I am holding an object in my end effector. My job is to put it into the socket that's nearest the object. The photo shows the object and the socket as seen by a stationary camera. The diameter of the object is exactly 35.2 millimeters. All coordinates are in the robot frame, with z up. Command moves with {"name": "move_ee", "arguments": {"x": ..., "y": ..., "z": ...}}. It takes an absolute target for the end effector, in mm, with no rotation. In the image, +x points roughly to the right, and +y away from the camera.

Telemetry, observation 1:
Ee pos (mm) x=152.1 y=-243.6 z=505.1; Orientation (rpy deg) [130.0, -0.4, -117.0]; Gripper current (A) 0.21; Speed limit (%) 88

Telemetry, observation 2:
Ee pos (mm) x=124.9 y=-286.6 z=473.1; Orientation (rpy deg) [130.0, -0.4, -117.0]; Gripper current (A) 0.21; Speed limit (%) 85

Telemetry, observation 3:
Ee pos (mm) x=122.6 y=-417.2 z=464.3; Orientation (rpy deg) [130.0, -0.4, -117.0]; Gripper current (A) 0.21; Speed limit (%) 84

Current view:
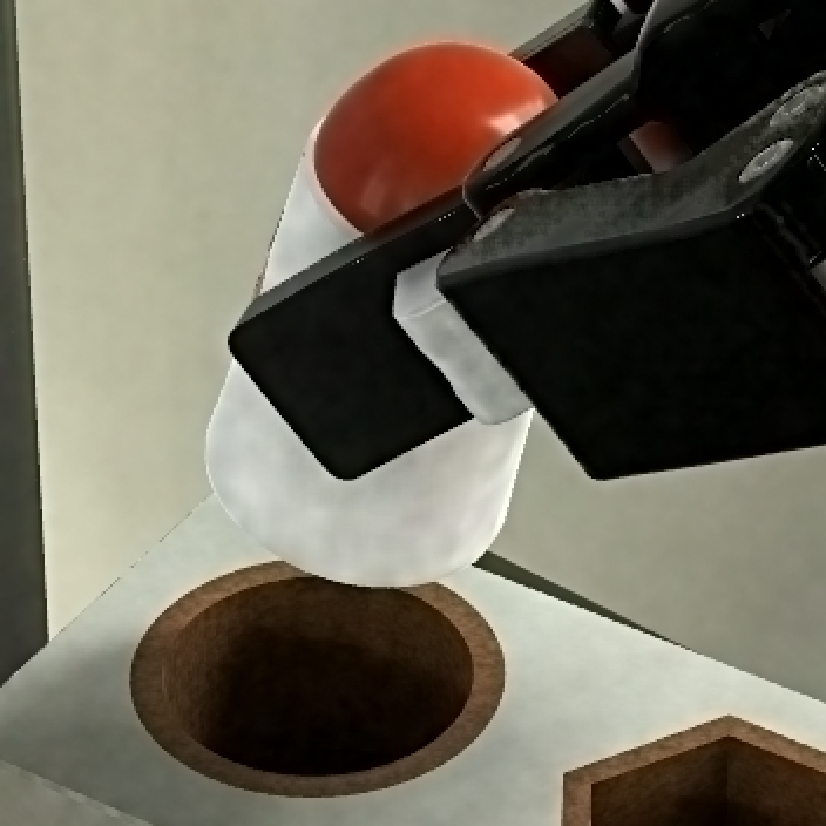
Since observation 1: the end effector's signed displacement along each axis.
x=-29.5 y=-173.6 z=-40.8
